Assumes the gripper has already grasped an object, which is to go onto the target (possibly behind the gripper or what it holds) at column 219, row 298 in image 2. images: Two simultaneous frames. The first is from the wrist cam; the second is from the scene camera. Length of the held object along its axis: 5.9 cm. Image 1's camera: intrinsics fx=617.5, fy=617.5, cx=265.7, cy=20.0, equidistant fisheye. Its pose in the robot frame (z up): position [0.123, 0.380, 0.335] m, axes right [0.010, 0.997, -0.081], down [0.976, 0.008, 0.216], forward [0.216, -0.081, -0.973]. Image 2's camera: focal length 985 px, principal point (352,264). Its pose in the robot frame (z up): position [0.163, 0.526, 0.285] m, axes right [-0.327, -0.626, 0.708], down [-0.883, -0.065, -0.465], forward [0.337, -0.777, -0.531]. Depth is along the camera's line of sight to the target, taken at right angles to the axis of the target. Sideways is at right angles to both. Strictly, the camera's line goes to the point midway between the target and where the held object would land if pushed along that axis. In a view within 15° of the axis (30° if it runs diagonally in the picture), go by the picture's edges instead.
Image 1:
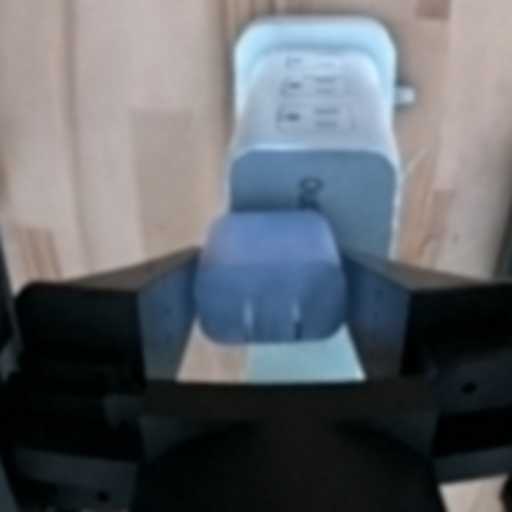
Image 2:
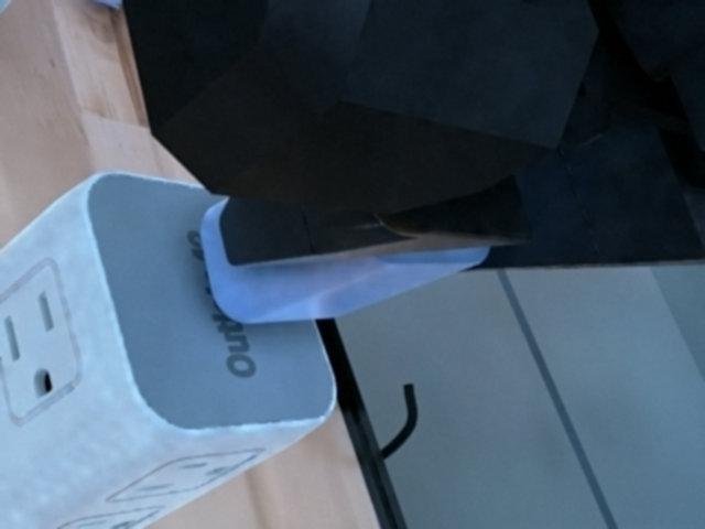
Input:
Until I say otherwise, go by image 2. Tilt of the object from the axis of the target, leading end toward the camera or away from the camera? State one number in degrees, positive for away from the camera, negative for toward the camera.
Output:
10

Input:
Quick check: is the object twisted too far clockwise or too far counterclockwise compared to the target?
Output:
counterclockwise

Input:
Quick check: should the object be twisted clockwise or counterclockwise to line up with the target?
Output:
clockwise

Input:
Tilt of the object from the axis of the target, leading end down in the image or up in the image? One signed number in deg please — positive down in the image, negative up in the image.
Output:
-7

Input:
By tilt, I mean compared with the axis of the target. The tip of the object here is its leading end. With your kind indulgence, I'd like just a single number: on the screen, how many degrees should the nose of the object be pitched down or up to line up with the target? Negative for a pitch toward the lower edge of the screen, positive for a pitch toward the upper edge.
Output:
-7°

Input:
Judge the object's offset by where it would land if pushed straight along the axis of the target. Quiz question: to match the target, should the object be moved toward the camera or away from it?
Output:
Toward it

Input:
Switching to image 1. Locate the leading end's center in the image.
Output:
(268,247)

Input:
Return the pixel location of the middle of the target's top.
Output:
(311,223)

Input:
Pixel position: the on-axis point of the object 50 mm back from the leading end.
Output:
(271,317)

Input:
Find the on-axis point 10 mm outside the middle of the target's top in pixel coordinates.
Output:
(311,238)

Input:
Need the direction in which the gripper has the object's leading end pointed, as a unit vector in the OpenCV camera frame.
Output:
[-0.02, -0.03, 1.00]

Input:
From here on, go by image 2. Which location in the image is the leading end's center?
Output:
(279,263)

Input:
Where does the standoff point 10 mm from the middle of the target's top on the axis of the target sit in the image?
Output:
(249,277)

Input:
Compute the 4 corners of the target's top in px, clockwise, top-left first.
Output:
(67,159), (273,195), (352,422), (144,441)

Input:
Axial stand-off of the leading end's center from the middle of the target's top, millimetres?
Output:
7.1 mm

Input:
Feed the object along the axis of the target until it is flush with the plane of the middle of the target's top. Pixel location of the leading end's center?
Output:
(258,277)

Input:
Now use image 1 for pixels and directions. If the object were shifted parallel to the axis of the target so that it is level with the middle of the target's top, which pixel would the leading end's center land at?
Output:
(269,236)

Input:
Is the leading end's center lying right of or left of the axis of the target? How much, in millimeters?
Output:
Left, 14.1 mm

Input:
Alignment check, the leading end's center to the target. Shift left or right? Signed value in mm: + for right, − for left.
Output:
14.1

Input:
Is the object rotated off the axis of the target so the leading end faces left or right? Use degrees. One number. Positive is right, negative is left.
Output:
-5

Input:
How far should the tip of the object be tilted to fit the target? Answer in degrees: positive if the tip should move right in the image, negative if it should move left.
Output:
+5°
